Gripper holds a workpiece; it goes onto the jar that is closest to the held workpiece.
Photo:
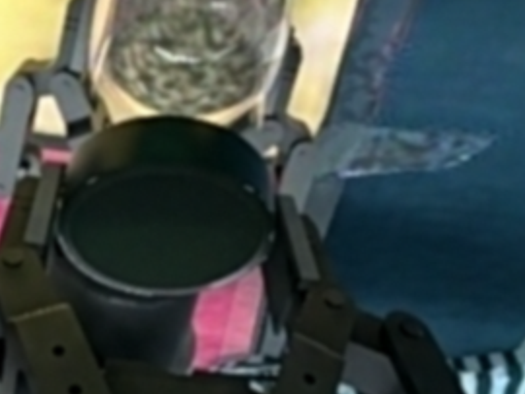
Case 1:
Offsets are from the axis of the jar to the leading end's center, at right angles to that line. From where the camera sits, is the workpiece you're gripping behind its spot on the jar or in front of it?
Behind
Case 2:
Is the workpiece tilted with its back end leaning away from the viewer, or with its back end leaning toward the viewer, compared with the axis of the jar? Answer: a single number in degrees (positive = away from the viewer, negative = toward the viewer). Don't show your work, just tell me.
-3
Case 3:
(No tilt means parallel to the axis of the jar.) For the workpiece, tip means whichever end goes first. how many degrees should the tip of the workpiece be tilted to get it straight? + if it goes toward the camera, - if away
+3°
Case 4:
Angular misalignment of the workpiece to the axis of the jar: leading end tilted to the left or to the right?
Left
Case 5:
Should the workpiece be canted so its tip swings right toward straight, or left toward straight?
Right
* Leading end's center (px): x=167, y=187
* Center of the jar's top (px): x=179, y=86
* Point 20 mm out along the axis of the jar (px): x=173, y=128
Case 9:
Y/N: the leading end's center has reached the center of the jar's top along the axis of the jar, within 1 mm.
No
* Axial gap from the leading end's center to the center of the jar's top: 39.5 mm
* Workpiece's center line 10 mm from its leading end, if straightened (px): x=163, y=214
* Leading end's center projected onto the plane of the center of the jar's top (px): x=179, y=98
